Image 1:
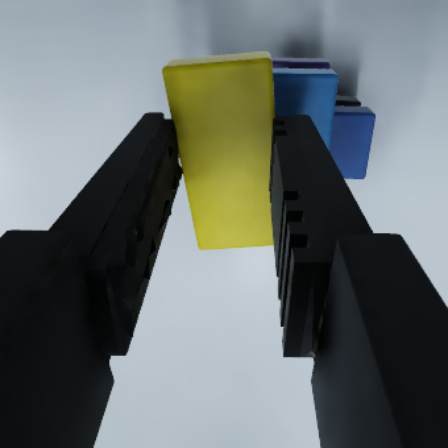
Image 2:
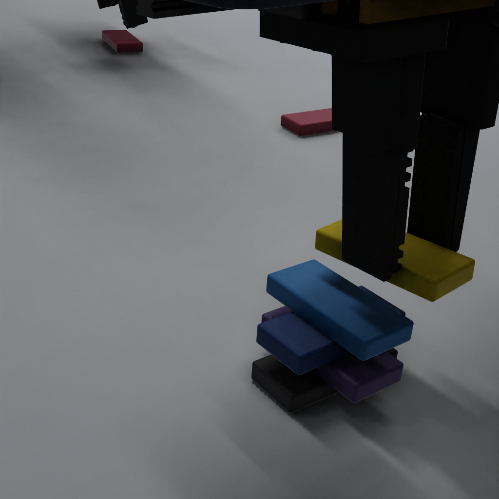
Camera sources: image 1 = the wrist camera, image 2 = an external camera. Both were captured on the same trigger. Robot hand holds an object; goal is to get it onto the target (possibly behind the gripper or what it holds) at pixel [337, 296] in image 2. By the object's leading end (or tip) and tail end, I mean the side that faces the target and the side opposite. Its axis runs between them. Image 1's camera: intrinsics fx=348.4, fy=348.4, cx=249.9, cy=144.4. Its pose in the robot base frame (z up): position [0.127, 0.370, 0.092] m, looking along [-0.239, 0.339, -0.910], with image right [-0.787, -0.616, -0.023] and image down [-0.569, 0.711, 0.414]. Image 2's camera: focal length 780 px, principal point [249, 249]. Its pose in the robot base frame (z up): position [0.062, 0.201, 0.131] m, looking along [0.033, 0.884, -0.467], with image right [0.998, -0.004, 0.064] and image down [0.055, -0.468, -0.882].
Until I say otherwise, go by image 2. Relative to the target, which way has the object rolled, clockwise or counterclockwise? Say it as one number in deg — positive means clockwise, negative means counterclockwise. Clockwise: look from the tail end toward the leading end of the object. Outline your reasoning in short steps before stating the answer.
Across its leading end, its midline runs from [334, 240] to [453, 291]
Matched to the target, that would run from [339, 238] to [448, 294]
So it's rolled about 6° counterclockwise
=> -6
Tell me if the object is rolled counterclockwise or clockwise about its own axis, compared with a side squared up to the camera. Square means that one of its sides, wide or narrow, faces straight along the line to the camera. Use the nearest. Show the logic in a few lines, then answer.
Across its leading end, its midline runs from [334, 240] to [453, 291]
Square to the camera, that would run from [317, 256] to [466, 272]
So it's rolled about 35° clockwise
=> clockwise
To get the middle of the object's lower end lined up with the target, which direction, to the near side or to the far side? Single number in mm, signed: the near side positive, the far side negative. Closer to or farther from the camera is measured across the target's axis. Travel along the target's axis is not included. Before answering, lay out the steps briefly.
Image 2: leading end at [390, 264], target at [337, 296]
Image 1: leading end at [231, 153], target at [289, 159]
Let g be the gap along the axis, d the offset away from image 2's camera, and s the offset to the right in image 2
s ≈ 13.7 mm
In image 2 it looks 11.3 mm out along the axis: 0.86 g + 0.51 d - 0.02 s = 11.3
In image 1 it looks -12.2 mm across the axis (right is positive): -0.88 d - 0.48 s = -12.2
Solving: g = 9.7 mm, d = 6.4 mm
=> 6.4
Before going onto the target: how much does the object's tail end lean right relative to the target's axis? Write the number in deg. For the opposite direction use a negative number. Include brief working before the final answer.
Leading end at [390, 264]
10 mm back along its center line: [394, 233]
If it were straight, that would be at [395, 233]
The difference has a component of 1.8 px left
At about 3.56 px/mm, that's 1.8 / 3.56 = 0.5 mm
Its tail end leans asin(0.5 / 10) = 3° that way, so its leading end points right
=> -3
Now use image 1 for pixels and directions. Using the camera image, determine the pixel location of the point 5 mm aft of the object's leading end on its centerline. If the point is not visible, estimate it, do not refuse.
[230, 164]
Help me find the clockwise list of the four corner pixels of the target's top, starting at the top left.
[251, 72], [340, 74], [320, 230], [248, 228]
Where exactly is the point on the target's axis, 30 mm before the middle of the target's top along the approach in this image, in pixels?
[303, 238]
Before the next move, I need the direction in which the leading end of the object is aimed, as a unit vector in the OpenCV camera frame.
[0.00, -0.46, 0.89]
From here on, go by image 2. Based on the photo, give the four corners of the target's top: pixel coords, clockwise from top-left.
[265, 273], [314, 257], [416, 321], [366, 342]
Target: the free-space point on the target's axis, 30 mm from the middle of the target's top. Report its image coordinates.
[350, 202]
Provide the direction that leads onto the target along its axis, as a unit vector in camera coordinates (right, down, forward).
[-0.06, 0.88, 0.47]
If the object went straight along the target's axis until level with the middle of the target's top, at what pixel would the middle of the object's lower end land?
[385, 292]
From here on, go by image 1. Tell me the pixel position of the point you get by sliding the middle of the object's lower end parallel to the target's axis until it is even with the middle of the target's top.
[234, 136]
